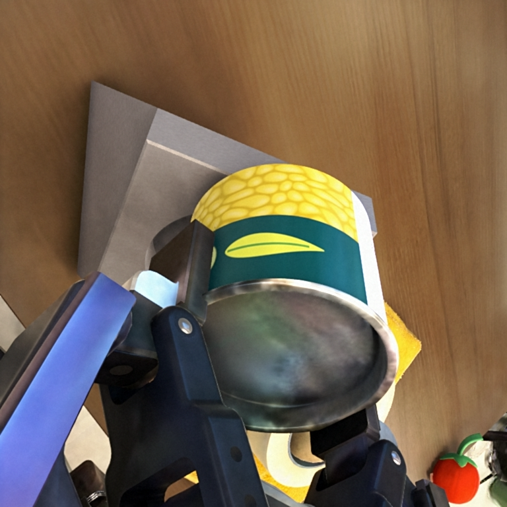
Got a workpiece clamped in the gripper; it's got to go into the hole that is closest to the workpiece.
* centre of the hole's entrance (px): (223, 273)
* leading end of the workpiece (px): (279, 239)
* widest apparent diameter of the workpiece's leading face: 181 px
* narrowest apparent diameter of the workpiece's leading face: 139 px
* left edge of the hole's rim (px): (145, 266)
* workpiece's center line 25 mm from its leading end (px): (278, 290)
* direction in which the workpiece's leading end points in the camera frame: [0.05, -0.66, 0.75]
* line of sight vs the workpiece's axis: 40 degrees
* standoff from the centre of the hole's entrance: 13.0 mm
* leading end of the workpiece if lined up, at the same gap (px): (220, 296)
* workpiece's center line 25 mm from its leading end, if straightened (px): (277, 291)
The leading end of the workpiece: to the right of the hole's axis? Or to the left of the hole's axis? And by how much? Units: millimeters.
19.9 mm right
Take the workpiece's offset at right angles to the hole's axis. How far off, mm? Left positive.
-19.9 mm
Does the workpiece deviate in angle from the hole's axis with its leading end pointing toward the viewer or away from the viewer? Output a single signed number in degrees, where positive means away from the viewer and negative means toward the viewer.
1
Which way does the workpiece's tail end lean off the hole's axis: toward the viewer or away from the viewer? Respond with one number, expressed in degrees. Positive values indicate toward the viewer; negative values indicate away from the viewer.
1
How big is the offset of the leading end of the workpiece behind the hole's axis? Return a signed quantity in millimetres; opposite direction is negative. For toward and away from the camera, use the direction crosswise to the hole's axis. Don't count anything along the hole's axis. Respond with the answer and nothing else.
-31.9
